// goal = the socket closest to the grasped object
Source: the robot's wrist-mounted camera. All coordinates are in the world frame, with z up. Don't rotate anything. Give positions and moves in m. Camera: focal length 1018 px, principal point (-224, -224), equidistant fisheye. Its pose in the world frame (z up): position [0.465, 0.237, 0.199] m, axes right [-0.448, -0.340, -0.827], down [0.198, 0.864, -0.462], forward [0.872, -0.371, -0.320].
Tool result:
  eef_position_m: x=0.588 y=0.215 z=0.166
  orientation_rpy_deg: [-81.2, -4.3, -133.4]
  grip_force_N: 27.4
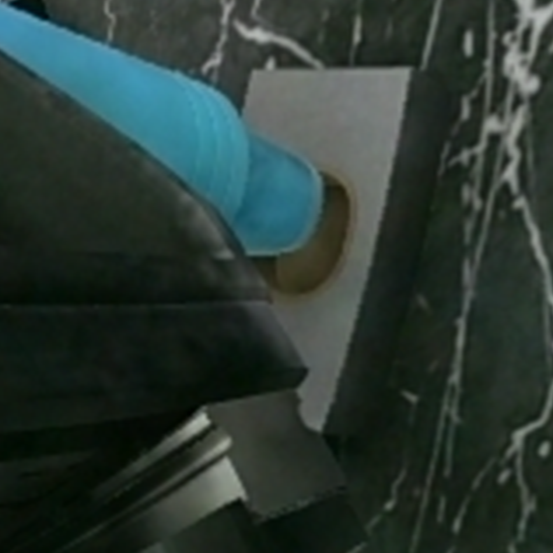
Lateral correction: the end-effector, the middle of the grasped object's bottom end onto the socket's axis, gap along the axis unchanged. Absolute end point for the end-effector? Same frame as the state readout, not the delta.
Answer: x=0.595 y=0.218 z=0.166
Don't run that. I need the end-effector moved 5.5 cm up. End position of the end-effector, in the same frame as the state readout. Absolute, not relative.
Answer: x=0.588 y=0.215 z=0.221
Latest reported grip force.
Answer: 27.4 N
